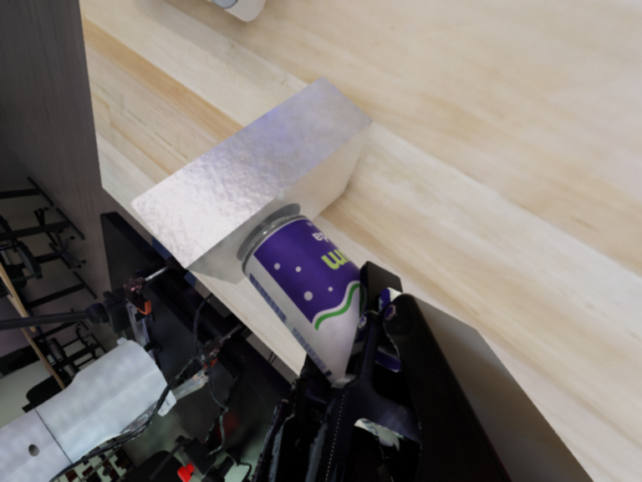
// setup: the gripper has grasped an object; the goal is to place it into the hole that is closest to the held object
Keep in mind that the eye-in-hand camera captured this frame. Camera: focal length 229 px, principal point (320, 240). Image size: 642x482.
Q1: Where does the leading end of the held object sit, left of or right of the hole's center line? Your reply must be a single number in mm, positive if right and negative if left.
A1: -2.5
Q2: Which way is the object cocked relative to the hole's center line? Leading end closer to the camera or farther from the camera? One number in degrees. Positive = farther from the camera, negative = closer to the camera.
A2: 11
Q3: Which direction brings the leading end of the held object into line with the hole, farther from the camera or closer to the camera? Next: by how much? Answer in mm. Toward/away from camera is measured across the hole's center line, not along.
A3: Hard to tell from this view: somewhere between 0.0 mm and 10.0 mm farther. I'd look again from closer, or from another side.
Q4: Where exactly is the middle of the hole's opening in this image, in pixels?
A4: (270, 232)
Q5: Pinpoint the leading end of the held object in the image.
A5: (273, 241)
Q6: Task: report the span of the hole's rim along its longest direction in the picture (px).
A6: 82 px
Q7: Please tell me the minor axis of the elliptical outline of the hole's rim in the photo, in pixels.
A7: 25 px
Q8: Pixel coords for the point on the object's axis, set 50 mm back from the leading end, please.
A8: (326, 299)
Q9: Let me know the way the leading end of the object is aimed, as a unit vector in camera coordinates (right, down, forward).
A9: [-0.67, -0.67, 0.30]
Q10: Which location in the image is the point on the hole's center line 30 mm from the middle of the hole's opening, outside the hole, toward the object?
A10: (301, 265)
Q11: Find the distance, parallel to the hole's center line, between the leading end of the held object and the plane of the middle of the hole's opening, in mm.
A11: 6.7 mm
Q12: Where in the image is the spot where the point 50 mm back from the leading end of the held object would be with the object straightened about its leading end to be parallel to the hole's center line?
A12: (327, 298)
